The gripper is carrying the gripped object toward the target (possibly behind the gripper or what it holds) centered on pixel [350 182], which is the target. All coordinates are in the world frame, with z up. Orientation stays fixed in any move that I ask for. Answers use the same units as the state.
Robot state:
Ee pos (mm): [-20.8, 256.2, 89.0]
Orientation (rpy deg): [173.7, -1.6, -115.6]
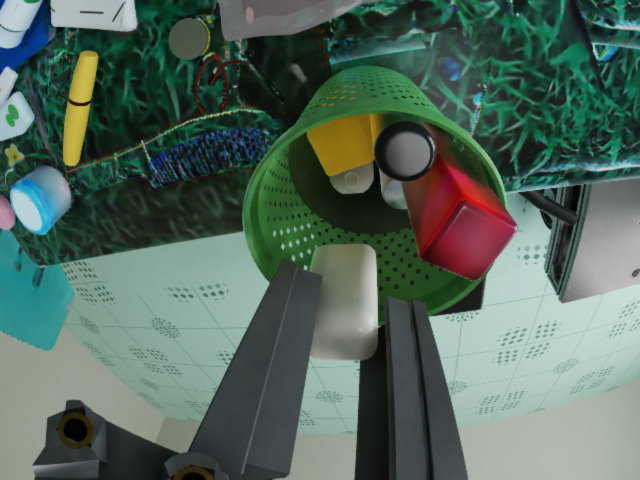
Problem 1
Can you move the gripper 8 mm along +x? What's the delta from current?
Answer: [8.0, 0.0, 0.0]

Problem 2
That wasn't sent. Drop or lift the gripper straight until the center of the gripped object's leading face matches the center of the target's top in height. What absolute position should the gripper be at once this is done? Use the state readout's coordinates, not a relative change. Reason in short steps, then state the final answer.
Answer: Now at [-20.8, 256.2, 89.0]
Move by [0.0, 0.0, -48.4]
x: -20.8 + 0.0 = -20.8
y: 256.2 + 0.0 = 256.2
z: 89.0 - 48.4 = 40.6
Answer: [-20.8, 256.2, 40.6]

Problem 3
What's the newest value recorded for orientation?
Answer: [173.7, -1.6, -115.6]
